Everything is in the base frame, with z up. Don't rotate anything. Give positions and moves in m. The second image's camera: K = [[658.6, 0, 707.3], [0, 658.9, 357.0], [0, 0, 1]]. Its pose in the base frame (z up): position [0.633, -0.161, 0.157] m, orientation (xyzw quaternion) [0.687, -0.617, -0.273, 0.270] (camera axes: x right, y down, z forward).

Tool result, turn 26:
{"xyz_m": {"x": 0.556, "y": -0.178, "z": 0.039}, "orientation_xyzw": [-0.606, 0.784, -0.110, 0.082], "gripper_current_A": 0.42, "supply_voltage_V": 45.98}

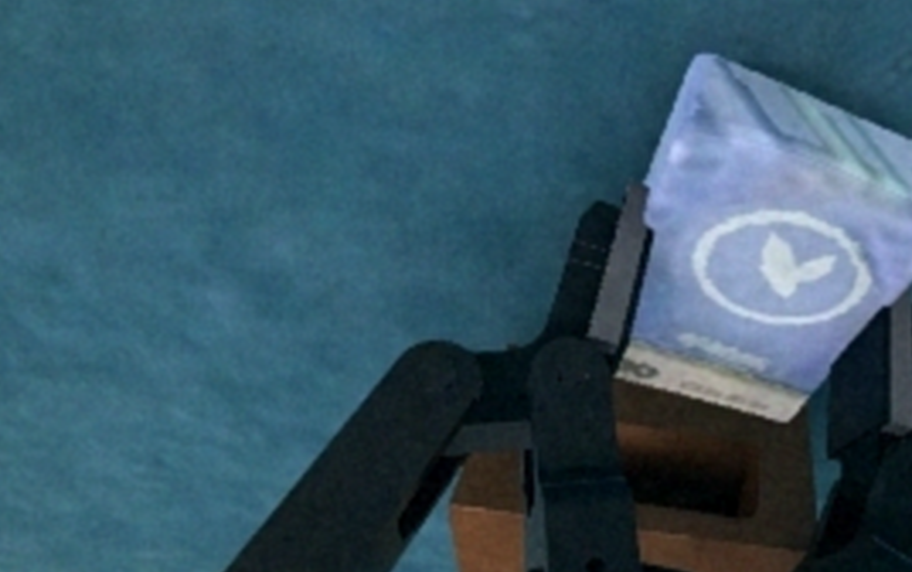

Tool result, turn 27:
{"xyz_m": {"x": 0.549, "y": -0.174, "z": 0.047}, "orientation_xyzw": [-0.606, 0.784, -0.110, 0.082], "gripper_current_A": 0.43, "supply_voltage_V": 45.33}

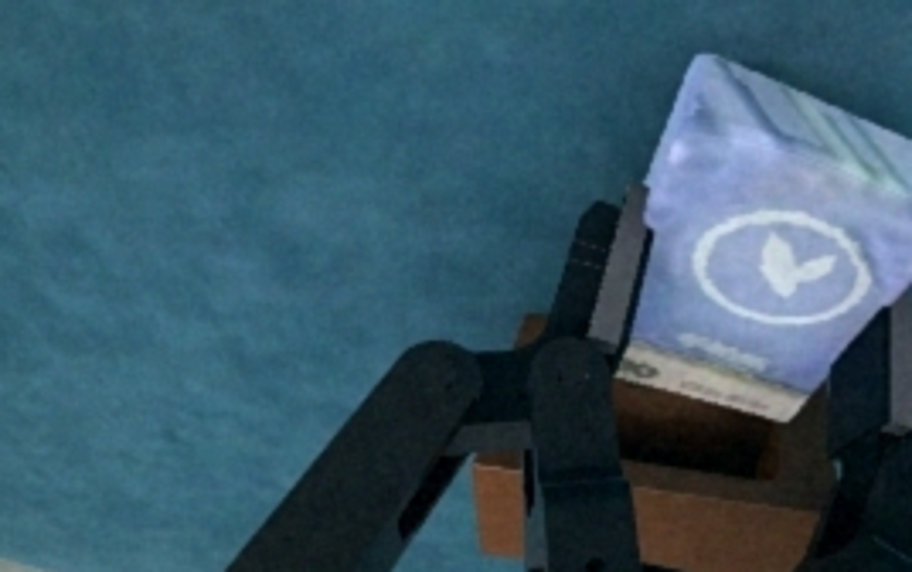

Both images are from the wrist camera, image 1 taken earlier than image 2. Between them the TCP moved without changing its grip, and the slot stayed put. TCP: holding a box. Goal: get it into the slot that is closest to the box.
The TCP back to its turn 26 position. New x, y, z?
{"x": 0.556, "y": -0.178, "z": 0.039}
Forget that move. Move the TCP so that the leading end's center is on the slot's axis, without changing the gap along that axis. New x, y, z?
{"x": 0.549, "y": -0.174, "z": 0.047}
